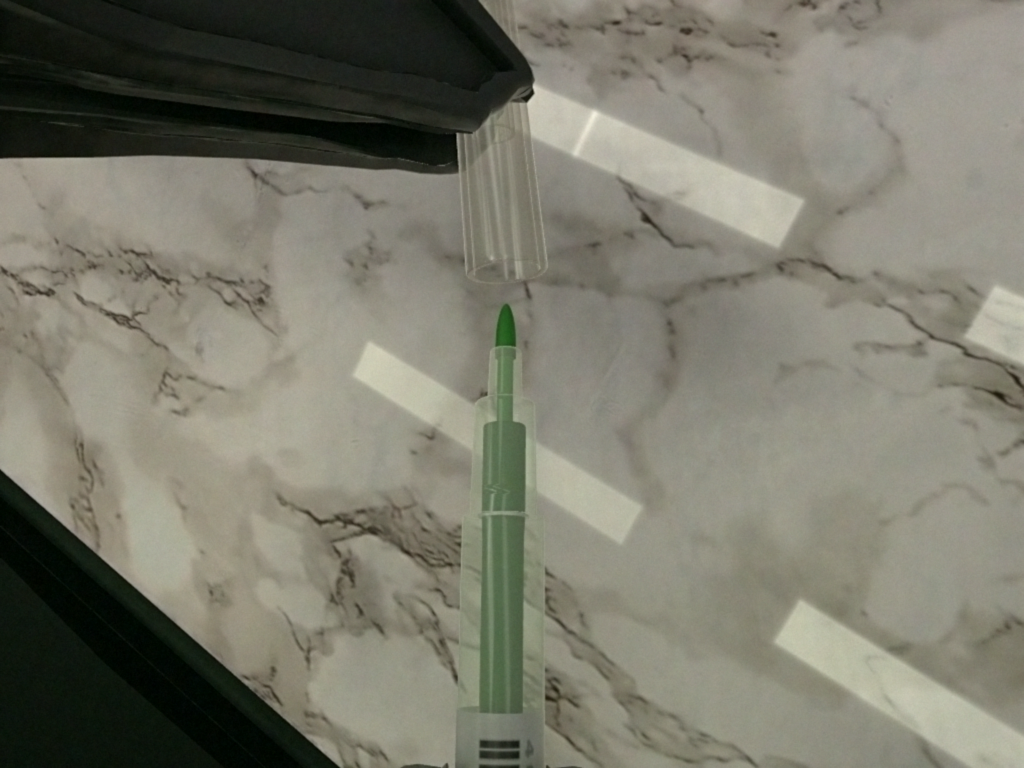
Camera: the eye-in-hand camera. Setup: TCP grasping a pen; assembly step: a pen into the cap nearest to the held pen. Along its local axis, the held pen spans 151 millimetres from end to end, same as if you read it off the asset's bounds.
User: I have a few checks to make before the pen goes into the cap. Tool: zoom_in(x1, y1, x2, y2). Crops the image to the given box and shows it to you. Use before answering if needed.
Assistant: zoom_in(310, 210, 630, 530)
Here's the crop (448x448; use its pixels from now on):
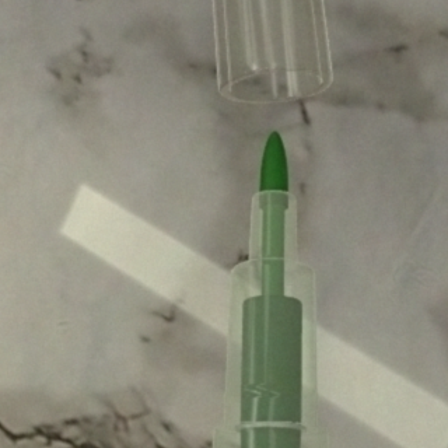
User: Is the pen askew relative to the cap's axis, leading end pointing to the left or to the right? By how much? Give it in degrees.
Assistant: 6.0° right
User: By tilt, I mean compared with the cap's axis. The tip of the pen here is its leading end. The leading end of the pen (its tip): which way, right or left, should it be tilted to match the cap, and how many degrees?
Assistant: Left, 6.0°
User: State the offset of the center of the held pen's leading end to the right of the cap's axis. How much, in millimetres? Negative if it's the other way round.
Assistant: 0
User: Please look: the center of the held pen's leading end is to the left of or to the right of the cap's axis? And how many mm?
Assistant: 0 mm
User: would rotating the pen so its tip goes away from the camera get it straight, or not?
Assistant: no
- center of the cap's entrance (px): [275, 86]
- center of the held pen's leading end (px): [274, 131]
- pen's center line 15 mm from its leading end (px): [272, 291]
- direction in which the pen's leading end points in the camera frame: [0.01, -0.96, 0.28]
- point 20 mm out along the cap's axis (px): [297, 303]
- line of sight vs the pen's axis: 68.2°
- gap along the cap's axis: 4 mm
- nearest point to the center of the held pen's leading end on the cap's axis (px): [280, 130]
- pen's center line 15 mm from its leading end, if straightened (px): [291, 294]
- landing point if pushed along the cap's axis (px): [270, 86]
